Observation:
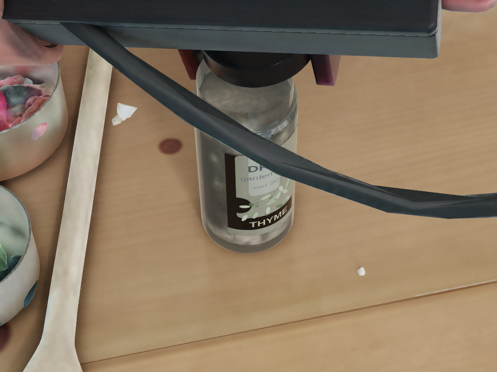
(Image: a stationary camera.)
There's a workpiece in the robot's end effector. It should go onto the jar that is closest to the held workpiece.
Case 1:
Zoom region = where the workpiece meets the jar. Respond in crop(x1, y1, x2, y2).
crop(160, 0, 400, 240)
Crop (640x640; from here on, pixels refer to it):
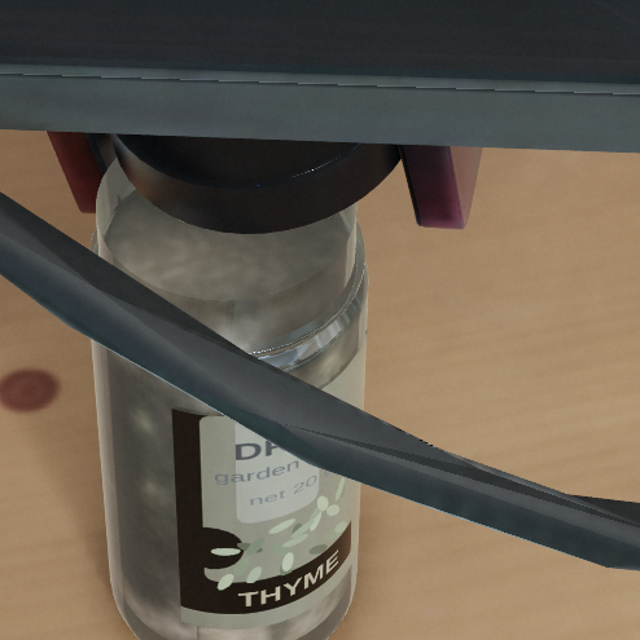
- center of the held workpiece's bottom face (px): (265, 106)
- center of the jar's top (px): (226, 204)
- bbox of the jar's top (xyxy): [95, 113, 356, 300]
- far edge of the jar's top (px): (225, 112)
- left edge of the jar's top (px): (94, 205)
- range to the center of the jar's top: 37.2 cm
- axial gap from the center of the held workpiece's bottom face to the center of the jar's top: 5.8 mm
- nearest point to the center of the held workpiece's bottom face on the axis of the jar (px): (225, 173)
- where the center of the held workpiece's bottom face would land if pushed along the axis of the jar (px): (266, 137)

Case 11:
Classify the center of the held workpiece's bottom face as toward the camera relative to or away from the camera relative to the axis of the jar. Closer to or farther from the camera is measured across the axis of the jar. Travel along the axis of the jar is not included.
away

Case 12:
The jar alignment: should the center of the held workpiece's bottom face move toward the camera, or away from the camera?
toward

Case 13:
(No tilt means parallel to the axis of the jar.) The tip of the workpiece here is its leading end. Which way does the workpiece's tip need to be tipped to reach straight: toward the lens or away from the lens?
Toward the lens, by 7.9°.

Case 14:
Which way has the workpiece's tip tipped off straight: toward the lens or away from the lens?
Away from the lens, by 7.9°.

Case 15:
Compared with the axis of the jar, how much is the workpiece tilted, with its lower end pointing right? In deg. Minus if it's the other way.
8.3

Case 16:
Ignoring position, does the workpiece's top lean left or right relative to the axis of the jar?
left

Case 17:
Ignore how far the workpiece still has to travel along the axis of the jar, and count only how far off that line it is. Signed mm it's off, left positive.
-5.6 mm
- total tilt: 11.5 degrees
